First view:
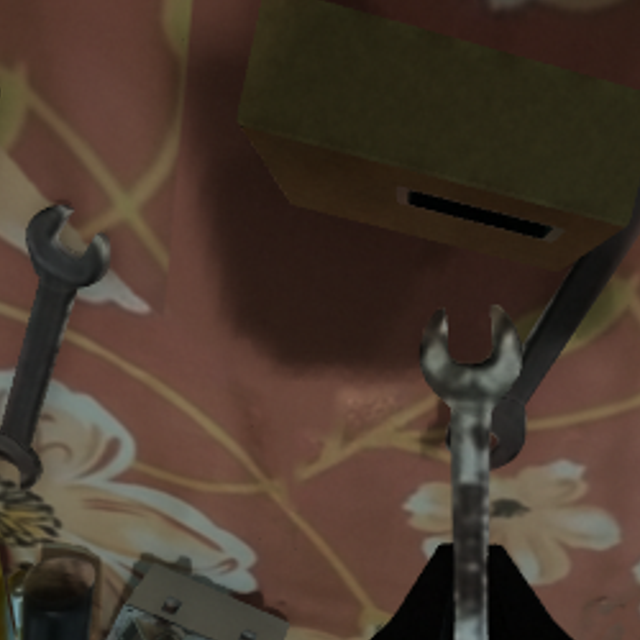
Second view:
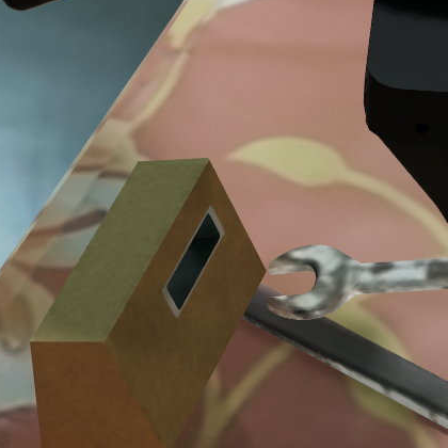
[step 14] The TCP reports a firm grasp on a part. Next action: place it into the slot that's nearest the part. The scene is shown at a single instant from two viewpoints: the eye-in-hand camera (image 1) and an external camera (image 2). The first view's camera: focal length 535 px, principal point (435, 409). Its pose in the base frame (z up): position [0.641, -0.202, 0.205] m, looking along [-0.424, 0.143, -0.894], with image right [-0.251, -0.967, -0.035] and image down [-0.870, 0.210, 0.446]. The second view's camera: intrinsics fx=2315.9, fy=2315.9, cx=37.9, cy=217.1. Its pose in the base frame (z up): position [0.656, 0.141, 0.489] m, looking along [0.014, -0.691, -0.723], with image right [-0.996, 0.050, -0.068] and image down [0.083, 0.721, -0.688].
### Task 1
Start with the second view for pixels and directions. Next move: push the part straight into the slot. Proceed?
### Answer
No. Tilt the part's tail end 2.3° toward the bottom of the picture and 17.2° toward the viewer, pivoting on its leading end. Turn it 6.6° clockwise, as seen from its tail end. Shift the part 6 mm toward the top of the picture and 9 mm toward the viewer. Then slide it straight in.
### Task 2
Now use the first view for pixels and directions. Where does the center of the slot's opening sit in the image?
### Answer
(478, 215)
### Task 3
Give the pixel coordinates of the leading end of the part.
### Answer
(470, 304)
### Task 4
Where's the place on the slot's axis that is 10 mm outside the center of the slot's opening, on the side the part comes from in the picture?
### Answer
(464, 274)
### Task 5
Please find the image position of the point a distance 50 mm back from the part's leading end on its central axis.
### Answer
(468, 548)
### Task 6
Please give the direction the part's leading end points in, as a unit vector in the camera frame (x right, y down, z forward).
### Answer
[-0.01, -0.97, -0.23]
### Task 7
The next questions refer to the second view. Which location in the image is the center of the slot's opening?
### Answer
(193, 261)
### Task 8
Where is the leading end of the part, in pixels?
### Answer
(267, 284)
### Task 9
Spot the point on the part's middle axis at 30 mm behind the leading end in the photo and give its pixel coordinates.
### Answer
(402, 276)
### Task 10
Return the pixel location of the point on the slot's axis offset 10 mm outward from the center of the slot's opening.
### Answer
(232, 260)
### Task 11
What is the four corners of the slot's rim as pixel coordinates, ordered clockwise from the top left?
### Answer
(208, 211), (220, 235), (179, 311), (165, 287)
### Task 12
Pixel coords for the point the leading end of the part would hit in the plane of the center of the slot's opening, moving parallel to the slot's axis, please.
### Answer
(217, 285)
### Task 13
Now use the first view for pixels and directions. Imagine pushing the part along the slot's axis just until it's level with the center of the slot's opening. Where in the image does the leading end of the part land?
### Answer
(486, 236)
